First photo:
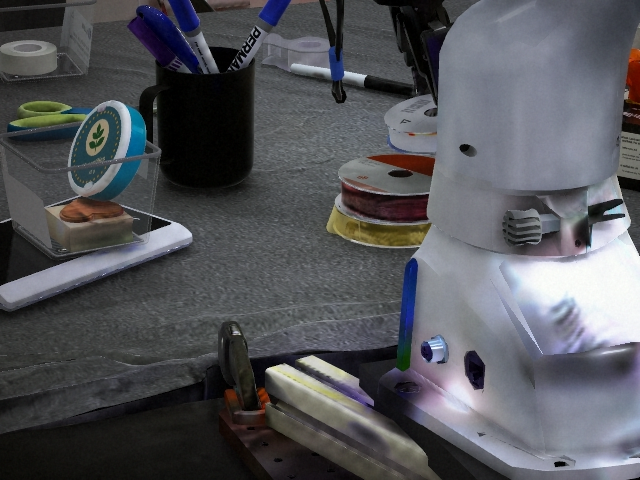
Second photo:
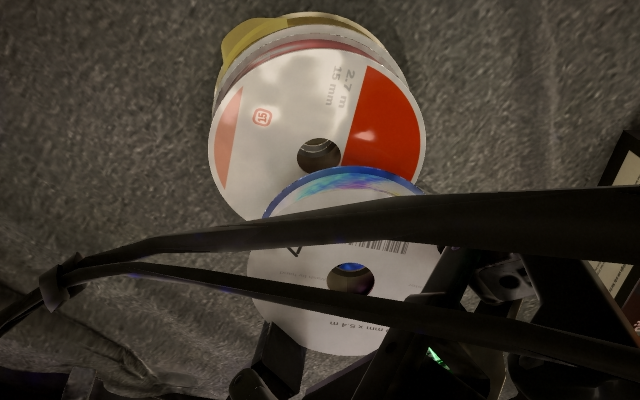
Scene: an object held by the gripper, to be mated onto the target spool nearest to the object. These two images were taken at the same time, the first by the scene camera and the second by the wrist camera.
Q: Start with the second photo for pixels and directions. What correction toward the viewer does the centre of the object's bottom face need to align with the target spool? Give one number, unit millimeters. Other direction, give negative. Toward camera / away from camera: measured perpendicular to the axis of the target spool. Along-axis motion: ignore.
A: 29.3
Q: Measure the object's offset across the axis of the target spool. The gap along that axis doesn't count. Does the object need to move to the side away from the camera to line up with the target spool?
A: No
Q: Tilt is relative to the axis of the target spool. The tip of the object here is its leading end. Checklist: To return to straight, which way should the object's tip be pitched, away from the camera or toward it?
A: The tip should be pitched 7° toward the camera.
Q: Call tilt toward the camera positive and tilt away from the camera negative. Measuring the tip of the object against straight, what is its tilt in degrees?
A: -7°
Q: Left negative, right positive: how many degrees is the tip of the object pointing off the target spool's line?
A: 6°
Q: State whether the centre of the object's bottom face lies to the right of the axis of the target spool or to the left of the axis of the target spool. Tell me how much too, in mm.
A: right, 5.3 mm
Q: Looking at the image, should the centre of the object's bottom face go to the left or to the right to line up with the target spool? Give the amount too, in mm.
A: left, 5.3 mm
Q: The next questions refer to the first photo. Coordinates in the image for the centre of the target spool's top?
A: (400, 173)
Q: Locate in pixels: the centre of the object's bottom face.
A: (439, 134)
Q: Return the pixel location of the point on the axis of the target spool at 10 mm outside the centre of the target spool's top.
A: (400, 161)
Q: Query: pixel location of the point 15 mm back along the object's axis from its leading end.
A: (436, 116)
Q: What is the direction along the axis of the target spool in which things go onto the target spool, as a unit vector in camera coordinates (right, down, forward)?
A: [-0.01, 0.94, 0.35]
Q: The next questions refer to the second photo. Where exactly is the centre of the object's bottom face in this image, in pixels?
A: (350, 252)
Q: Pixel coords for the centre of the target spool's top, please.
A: (318, 158)
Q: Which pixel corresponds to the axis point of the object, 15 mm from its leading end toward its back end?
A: (351, 274)
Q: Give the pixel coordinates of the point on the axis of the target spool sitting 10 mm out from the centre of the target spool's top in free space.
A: (320, 170)
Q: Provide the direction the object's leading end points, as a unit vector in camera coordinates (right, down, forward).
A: [0.04, -0.48, 0.87]
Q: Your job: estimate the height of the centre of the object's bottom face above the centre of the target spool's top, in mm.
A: 33.7 mm
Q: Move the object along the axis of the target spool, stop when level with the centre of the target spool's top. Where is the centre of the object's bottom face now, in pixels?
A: (340, 207)
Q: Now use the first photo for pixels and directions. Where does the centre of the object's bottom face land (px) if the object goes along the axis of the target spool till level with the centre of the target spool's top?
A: (438, 175)
